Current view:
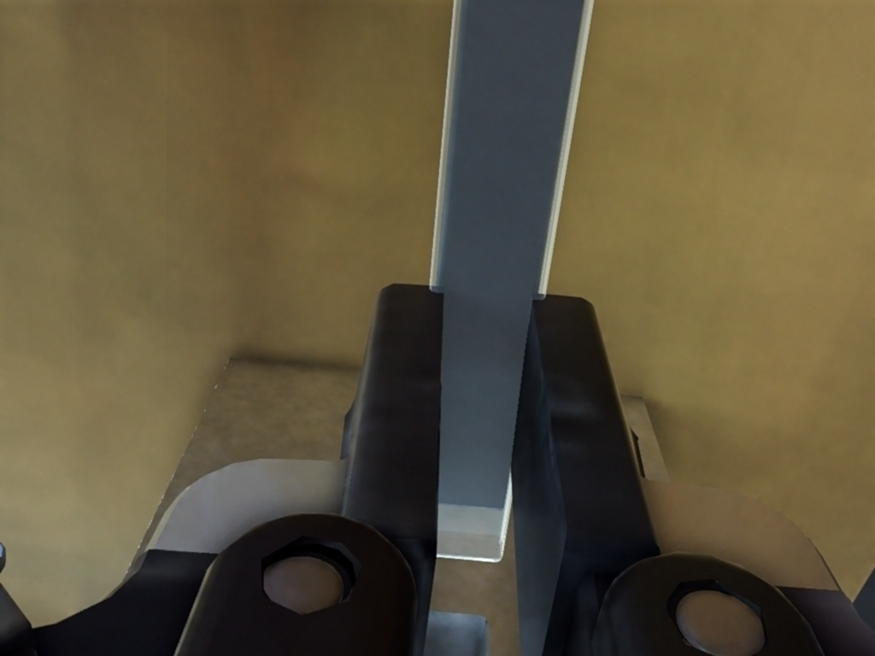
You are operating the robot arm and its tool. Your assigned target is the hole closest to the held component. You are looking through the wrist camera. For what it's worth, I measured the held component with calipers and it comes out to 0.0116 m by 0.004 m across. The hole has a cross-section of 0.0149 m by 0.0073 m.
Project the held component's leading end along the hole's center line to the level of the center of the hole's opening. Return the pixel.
(445, 610)

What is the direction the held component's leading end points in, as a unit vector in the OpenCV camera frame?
[-0.08, 0.87, 0.48]

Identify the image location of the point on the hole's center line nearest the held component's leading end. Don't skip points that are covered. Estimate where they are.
(438, 571)

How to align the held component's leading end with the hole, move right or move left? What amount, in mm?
left, 1.6 mm

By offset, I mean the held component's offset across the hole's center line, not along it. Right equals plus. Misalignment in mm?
1.6 mm

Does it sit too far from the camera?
Yes.

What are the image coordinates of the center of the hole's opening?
(430, 634)

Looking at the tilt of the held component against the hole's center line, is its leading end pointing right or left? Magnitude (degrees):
right, 0.8 degrees

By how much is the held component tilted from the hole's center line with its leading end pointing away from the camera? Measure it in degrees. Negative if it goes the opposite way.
-0.8

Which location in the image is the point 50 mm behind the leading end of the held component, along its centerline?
(504, 151)

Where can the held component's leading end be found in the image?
(454, 549)

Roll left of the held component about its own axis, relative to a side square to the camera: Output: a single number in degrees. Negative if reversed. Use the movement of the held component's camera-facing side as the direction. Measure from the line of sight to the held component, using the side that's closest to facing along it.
-3.8

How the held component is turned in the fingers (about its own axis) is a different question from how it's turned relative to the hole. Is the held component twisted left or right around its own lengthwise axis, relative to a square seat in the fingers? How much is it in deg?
left, 0.7 degrees

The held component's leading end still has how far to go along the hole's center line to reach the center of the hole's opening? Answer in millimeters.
11.0 mm

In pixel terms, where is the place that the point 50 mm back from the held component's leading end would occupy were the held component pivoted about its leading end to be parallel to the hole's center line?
(511, 154)
